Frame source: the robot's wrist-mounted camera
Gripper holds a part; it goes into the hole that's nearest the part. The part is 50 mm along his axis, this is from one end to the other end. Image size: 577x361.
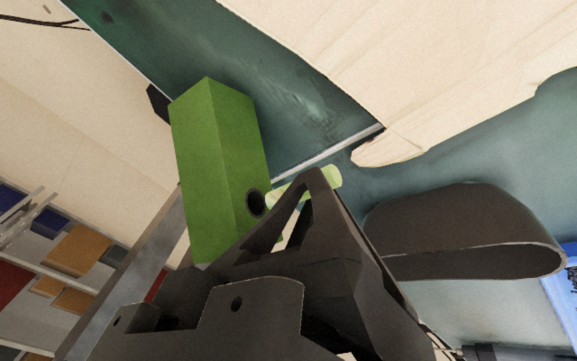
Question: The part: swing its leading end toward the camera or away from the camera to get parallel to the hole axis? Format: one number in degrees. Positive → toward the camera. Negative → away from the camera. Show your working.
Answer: If it were straight, the part would be seen about 54° from end-on
It's seen about 55° from end-on
Its back end leans 55 - 54 = 1° away from the camera, so its leading end points toward the camera
=> -1
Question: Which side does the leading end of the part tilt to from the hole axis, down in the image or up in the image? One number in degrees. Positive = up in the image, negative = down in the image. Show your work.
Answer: Leading end at (270, 202)
50 mm back along its center line: (337, 174)
If it were straight, that would be at (340, 183)
The difference has a component of 9.8 px up in the image
At about 1.77 px/mm, that's 9.8 / 1.77 = 5.5 mm
Its back end leans asin(5.5 / 50) = 6° that way, so its leading end points down in the image
=> -6
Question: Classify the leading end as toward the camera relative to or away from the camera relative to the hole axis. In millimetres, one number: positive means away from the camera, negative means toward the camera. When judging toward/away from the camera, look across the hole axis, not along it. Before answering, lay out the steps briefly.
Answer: Leading end at (270, 202), hole at (256, 203)
Gap along the axis ≈ 7.3 mm
Pushed straight in, it lands at (262, 204)
Its miss has a component of 5.6 px away from the camera
Scale that way ≈ 0.93 px/mm
Offset = 5.6 / 0.93 = 6.0 mm
=> 6.0
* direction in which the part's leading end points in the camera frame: [-0.80, 0.37, 0.48]
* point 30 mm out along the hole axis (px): (293, 192)
